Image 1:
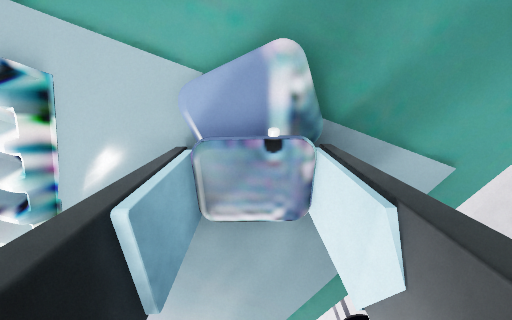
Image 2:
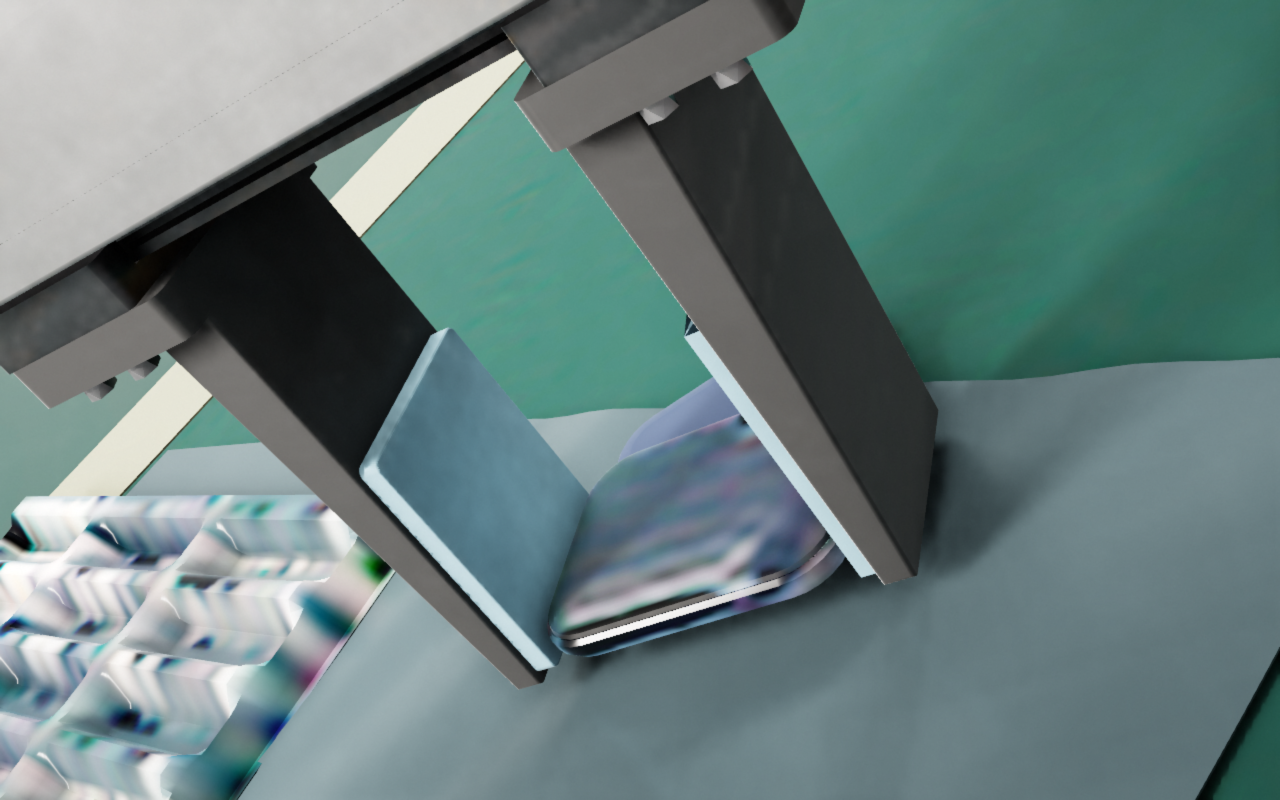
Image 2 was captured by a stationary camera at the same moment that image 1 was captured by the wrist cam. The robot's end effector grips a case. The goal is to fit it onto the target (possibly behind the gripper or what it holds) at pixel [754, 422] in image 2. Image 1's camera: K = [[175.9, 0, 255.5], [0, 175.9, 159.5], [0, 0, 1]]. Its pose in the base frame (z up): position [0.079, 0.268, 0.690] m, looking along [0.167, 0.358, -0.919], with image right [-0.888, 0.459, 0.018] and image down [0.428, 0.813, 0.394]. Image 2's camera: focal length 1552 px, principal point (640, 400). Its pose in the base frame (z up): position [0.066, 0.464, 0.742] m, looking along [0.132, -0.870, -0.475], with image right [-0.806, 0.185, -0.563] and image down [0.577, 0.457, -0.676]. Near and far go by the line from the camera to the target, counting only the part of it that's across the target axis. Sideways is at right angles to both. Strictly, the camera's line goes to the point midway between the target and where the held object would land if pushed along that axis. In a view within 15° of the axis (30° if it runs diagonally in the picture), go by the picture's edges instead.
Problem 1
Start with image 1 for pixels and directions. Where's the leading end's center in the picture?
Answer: (254, 175)
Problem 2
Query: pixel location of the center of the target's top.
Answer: (252, 117)
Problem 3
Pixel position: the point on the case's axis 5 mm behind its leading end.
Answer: (254, 181)
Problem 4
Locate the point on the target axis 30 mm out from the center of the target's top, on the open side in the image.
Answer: (253, 142)
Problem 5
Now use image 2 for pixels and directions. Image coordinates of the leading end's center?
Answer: (723, 526)
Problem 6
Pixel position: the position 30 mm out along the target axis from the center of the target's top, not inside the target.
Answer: (635, 271)
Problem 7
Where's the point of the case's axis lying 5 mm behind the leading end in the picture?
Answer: (702, 501)
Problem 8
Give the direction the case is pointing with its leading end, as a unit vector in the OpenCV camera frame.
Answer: [0.56, 0.70, 0.45]
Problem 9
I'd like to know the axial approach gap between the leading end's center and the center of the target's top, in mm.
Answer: 2
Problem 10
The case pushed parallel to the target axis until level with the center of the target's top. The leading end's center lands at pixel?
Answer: (731, 536)
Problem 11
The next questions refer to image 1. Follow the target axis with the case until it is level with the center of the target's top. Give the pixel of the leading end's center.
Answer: (254, 172)
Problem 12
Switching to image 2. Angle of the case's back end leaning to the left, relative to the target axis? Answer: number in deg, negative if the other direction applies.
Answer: -1
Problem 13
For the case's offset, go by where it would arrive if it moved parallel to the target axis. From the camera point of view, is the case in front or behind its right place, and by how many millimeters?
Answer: In front, 18 mm
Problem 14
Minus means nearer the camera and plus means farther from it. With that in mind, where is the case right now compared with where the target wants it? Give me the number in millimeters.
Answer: -18 mm
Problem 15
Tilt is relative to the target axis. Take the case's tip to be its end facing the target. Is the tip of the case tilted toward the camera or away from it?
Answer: toward
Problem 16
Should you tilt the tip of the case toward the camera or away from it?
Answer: away
